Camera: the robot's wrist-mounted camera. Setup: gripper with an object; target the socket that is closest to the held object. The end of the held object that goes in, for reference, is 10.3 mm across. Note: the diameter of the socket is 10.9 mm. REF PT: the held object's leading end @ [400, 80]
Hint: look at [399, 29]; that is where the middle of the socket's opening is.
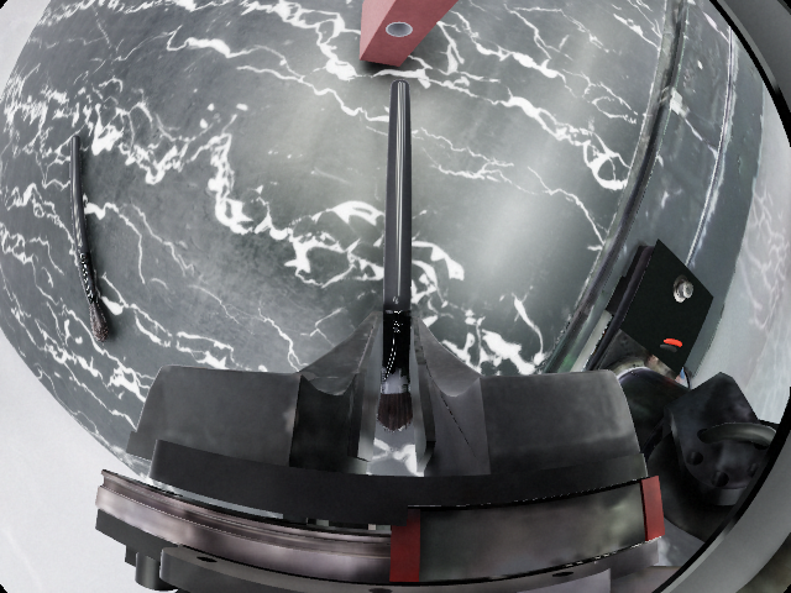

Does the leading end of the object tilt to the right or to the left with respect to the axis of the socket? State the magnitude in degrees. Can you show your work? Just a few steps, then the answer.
Leading end at [400, 80]
50 mm back along its center line: [399, 180]
If it were straight, that would be at [399, 180]
The difference has a component of 0.6 px to the left
At about 2.3 px/mm, that's 0.6 / 2.3 = 0.3 mm
Its rear end leans asin(0.3 / 50) = 0° that way
Final answer: 0 degrees
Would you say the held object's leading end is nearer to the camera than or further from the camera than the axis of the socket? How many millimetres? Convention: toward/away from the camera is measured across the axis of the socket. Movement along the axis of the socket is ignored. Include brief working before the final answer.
Leading end at [400, 80], socket at [399, 29]
Gap along the axis ≈ 28.0 mm
Pushed straight in, it lands at [400, 35]
Its miss has a component of 5.7 px further from the camera
Scale that way ≈ 1.13 px/mm
Offset = 5.7 / 1.13 = 5.0 mm
Final answer: Further, 5.0 mm
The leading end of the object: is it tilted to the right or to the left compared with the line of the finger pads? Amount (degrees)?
0 degrees
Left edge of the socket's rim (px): [387, 29]
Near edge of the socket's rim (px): [399, 23]
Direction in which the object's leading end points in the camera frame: [0.01, -0.99, -0.14]
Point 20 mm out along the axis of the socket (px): [398, 61]
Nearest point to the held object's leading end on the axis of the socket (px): [398, 75]
